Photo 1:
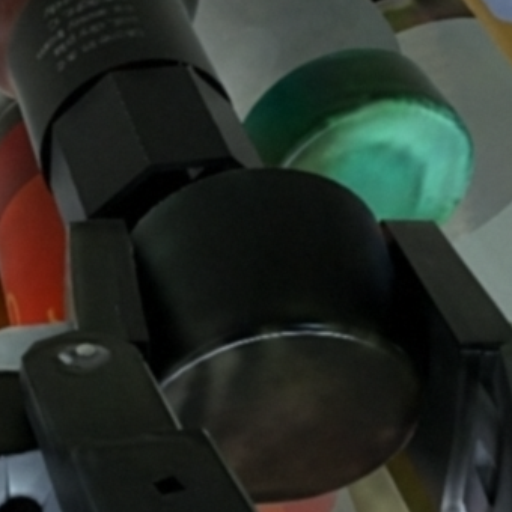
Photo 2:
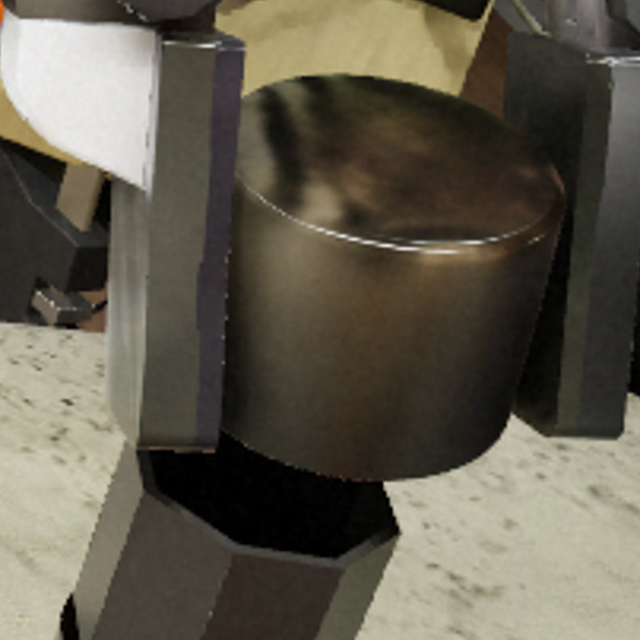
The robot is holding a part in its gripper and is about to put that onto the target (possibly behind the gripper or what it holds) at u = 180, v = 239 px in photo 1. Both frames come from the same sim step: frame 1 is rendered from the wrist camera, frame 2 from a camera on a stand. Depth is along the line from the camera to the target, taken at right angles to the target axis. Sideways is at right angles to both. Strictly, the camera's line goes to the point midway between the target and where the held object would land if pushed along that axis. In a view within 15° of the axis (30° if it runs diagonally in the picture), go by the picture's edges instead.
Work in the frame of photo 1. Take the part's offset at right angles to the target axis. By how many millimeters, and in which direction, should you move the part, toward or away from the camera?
1.2 mm away from the camera
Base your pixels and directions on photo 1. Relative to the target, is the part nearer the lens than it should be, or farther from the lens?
Nearer
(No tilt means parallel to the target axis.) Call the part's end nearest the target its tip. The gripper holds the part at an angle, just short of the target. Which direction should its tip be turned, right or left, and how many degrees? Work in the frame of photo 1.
Left, 10 degrees
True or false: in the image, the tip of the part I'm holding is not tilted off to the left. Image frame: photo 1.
True
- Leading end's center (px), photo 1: (248, 267)
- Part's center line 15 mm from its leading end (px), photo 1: (266, 355)
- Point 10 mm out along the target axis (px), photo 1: (202, 288)
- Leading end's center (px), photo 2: (345, 377)
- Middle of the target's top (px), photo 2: (265, 478)
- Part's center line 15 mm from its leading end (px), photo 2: (373, 249)
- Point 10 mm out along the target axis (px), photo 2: (297, 396)
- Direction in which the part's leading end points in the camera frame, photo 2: [-0.19, 0.80, 0.57]
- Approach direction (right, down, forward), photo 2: [-0.34, 0.81, 0.48]
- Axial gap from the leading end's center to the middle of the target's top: 11.0 mm
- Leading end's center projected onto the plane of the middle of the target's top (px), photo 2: (309, 466)
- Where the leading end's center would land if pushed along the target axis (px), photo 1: (223, 213)
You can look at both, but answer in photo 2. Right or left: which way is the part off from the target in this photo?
It's off to the right.
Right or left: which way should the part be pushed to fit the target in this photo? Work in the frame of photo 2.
It should be pushed to the left.
